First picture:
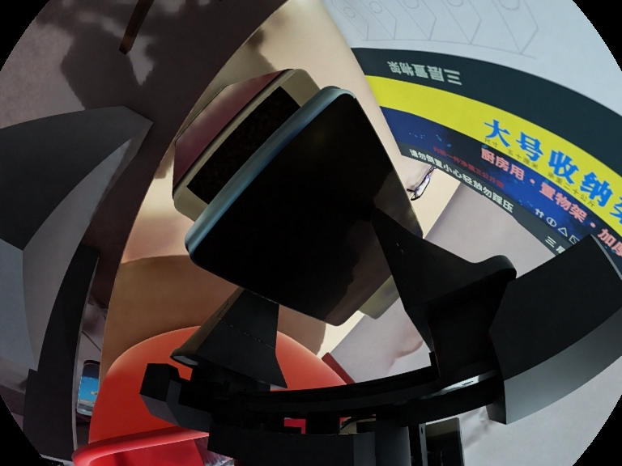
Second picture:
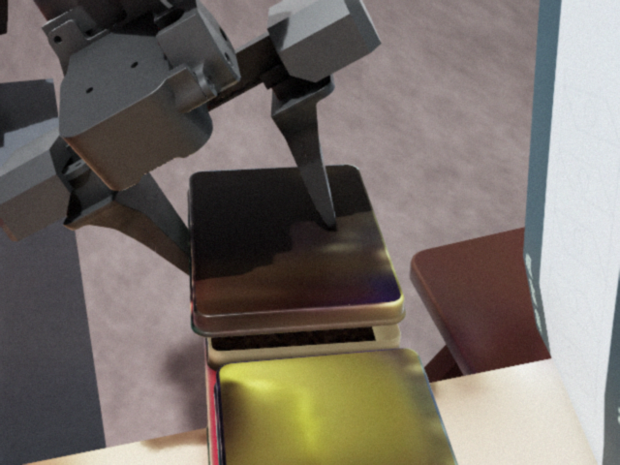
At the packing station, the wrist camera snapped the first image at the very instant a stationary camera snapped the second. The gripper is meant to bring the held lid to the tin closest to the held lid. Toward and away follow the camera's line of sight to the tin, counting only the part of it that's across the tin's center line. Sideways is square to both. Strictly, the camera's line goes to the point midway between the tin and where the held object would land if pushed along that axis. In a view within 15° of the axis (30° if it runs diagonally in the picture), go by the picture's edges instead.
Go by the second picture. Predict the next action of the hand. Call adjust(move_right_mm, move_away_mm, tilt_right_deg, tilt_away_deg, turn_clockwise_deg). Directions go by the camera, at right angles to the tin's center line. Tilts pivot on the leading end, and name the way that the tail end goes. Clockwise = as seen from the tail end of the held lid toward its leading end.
adjust(2.9, 11.6, 1, -1, 0)
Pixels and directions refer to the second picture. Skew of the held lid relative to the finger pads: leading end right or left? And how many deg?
Left, 29°
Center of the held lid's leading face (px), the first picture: (333, 234)
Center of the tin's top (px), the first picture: (309, 203)
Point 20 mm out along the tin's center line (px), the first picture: (328, 218)
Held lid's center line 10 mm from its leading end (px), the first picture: (343, 244)
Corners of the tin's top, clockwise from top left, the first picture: (301, 62), (394, 204), (314, 292), (167, 205)
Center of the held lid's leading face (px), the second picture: (286, 248)
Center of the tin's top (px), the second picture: (291, 267)
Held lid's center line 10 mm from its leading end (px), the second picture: (286, 231)
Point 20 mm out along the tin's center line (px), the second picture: (292, 235)
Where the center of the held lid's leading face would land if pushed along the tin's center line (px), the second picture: (285, 280)
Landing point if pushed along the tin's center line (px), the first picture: (315, 218)
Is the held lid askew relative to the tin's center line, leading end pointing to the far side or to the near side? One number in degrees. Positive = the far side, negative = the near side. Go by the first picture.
1
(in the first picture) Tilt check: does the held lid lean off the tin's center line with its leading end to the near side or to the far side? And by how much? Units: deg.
Far side, 1°
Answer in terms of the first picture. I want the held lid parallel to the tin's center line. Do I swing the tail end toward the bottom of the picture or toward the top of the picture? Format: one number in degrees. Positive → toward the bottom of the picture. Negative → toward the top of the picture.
-1
